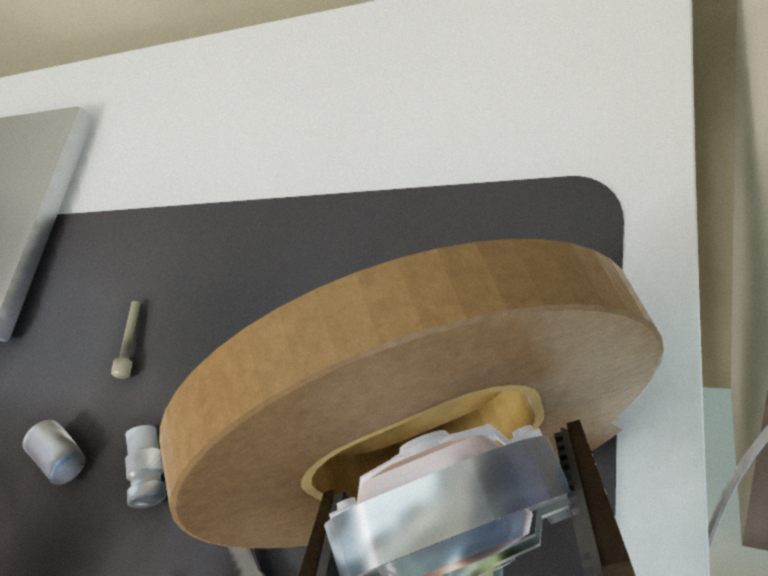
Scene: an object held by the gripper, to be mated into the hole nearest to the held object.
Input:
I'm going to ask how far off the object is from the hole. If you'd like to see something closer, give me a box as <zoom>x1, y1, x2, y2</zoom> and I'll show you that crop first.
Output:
<zoom>180, 166, 590, 576</zoom>
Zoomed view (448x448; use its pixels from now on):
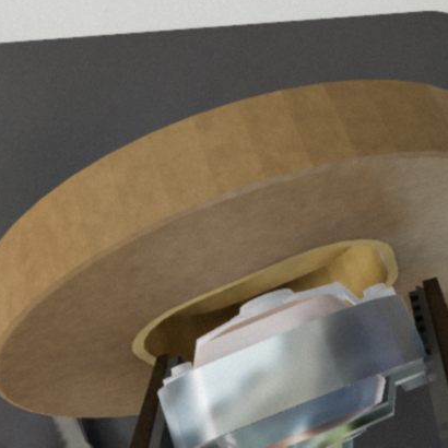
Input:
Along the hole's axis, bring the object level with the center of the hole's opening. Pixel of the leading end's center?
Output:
(263, 292)
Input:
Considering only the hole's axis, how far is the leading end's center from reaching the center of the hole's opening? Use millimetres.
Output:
1.6 mm
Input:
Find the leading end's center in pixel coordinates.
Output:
(265, 299)
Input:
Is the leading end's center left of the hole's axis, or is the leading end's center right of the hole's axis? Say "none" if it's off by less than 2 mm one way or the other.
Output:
none
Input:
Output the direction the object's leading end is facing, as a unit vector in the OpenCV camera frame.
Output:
[-0.34, -0.87, 0.36]
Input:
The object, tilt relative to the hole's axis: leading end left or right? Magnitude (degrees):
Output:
1° left
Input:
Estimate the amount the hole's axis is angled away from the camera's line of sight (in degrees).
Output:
72
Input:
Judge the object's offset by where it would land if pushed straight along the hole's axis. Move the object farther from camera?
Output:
Yes
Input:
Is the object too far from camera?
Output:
No
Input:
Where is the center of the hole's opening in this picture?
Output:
(270, 312)
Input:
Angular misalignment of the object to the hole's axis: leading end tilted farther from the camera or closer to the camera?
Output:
closer
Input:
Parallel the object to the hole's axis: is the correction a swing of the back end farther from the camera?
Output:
no
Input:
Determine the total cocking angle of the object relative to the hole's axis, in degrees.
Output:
10
